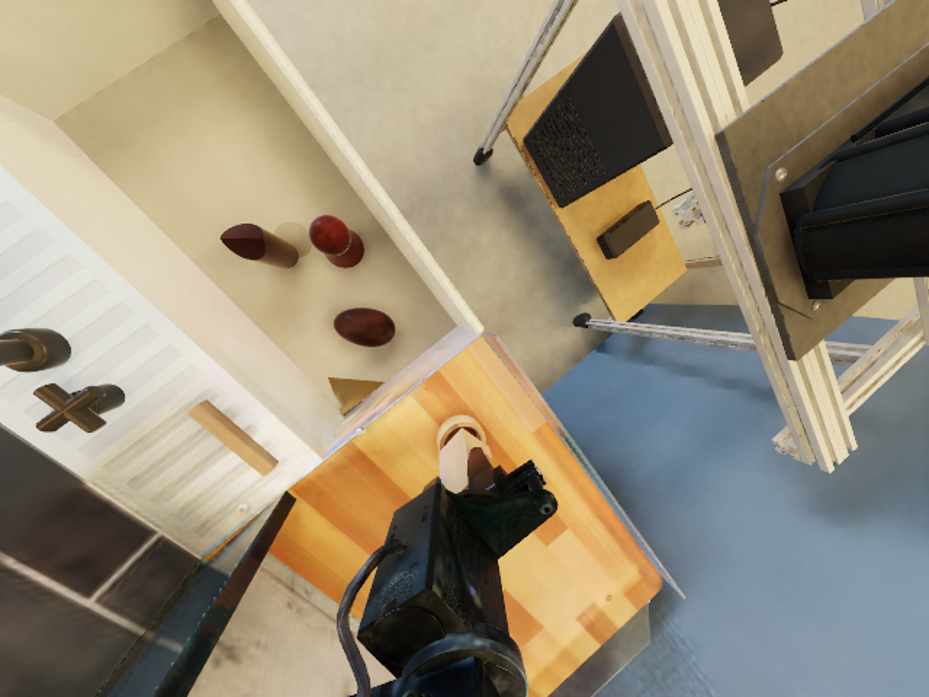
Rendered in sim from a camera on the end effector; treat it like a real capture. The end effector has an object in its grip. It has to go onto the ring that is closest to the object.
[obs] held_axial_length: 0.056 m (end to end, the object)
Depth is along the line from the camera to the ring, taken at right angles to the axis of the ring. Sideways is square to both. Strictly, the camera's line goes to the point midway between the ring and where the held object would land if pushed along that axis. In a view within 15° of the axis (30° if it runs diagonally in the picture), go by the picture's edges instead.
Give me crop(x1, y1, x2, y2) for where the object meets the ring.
crop(370, 380, 520, 530)
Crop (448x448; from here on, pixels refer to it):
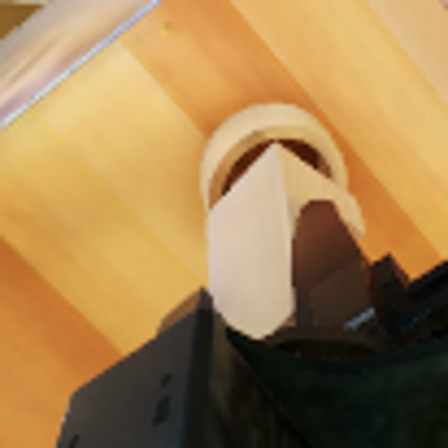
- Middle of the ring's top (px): [278, 192]
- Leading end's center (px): [281, 206]
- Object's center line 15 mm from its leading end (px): [288, 244]
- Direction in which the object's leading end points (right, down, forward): [-0.11, -0.29, 0.95]
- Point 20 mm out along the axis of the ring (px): [295, 231]
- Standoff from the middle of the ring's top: 7.5 mm
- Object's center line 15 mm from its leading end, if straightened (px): [295, 237]

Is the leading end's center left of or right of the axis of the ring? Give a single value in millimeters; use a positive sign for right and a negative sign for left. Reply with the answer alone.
-0.7

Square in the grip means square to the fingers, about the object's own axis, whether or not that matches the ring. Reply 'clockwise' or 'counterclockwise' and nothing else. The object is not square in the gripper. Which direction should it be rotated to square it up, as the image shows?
clockwise

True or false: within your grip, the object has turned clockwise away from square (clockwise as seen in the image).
False

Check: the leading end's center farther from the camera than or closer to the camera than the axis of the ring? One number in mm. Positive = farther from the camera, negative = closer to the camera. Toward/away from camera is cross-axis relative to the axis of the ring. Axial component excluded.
-0.3
